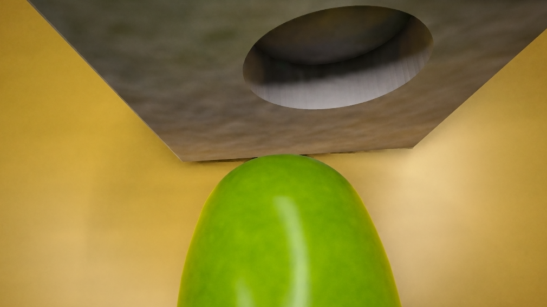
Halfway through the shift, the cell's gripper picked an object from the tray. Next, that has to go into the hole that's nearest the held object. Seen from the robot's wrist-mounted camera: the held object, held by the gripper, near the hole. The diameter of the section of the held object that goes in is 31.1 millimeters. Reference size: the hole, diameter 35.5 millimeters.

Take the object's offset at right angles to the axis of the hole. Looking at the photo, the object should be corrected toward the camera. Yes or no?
Yes

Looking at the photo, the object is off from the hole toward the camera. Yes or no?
No

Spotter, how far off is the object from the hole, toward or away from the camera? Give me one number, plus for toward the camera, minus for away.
-1.5 mm

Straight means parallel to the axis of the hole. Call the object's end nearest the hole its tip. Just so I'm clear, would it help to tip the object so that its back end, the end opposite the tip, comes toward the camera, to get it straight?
Yes

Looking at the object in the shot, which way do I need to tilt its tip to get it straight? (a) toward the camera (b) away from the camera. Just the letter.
b

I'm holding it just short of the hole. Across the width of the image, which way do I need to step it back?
To the right.

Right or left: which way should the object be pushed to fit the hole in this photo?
It should be pushed to the right.
